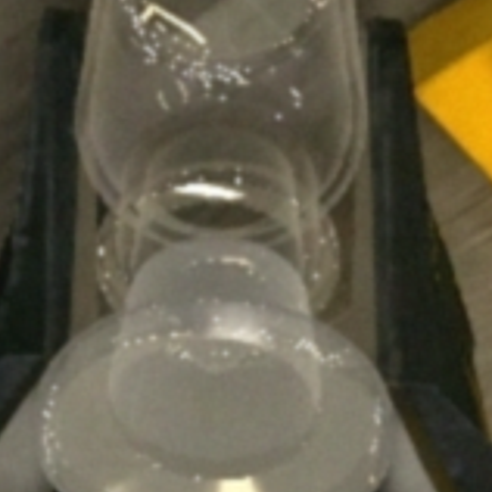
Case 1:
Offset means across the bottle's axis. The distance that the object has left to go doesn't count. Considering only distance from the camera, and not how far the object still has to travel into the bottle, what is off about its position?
It is too close to the camera
